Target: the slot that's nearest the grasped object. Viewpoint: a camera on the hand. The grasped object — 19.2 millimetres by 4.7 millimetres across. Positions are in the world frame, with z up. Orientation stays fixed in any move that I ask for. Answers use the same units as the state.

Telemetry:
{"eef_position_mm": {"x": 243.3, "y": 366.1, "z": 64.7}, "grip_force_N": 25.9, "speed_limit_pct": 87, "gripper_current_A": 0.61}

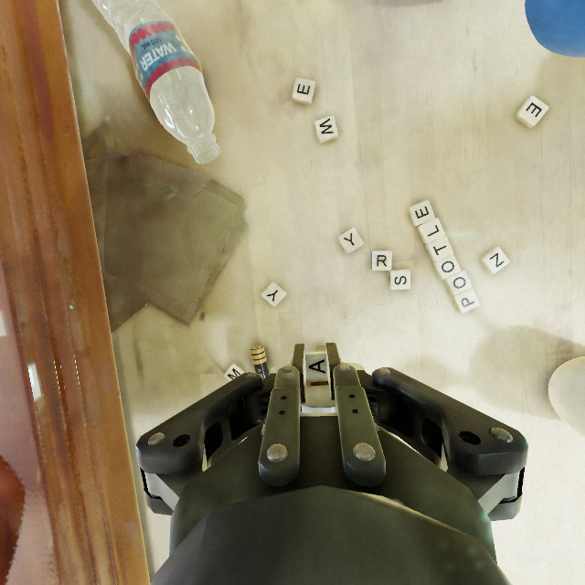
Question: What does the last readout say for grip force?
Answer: 25.9 N
